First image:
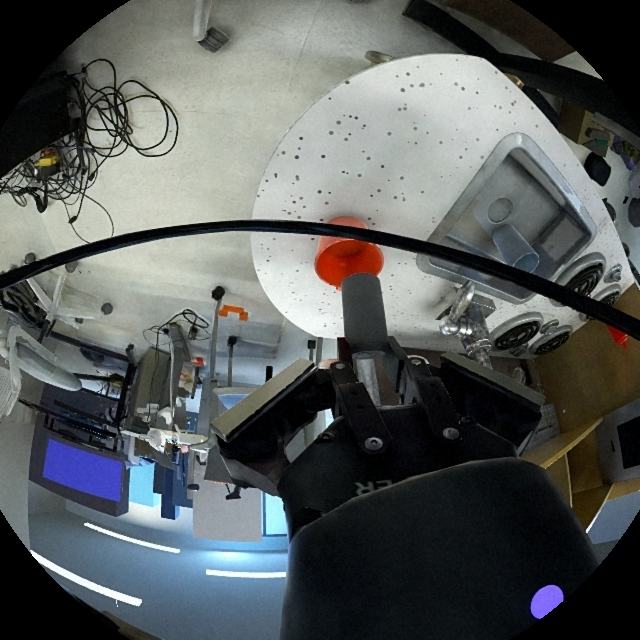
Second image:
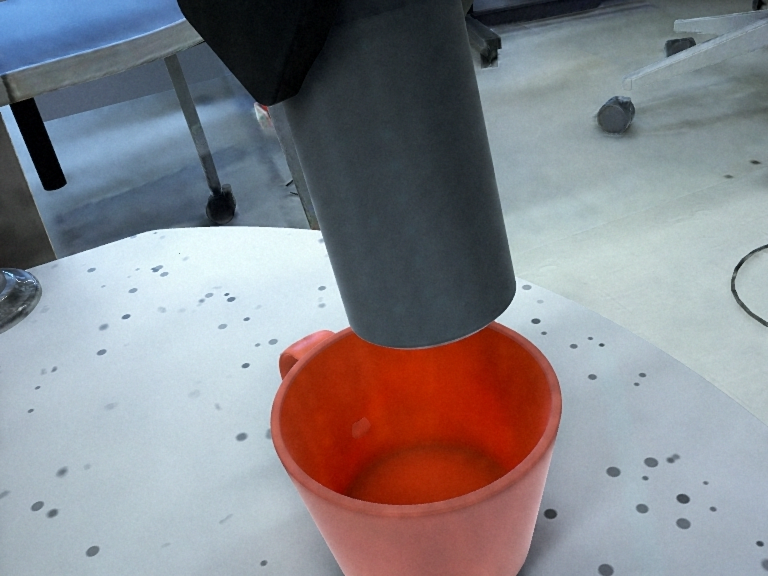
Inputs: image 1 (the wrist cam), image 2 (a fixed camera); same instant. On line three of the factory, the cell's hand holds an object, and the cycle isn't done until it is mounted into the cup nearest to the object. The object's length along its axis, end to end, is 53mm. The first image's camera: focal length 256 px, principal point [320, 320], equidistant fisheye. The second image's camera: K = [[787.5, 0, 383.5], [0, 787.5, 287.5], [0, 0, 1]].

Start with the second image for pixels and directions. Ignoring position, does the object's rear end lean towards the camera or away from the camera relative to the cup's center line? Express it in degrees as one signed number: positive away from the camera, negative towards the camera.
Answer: 8
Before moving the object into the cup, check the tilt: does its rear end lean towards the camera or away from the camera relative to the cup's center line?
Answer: Away
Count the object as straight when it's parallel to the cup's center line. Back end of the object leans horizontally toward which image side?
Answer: Left
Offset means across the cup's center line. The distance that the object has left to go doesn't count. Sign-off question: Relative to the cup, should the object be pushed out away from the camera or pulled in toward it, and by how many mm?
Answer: Out away from the camera, 11.7 mm
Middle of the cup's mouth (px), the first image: [349, 265]
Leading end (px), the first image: [360, 281]
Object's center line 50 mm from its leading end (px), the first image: [367, 350]
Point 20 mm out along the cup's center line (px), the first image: [352, 284]
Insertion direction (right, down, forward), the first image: [-0.03, -0.84, 0.55]
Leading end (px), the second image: [433, 310]
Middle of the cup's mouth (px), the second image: [413, 395]
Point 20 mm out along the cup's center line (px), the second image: [401, 315]
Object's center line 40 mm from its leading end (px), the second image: [373, 69]
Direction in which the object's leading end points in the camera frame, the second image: [0.24, 0.87, 0.43]
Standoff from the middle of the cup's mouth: 28.9 mm
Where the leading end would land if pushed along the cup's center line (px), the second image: [447, 435]
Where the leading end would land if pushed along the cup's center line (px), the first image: [355, 254]
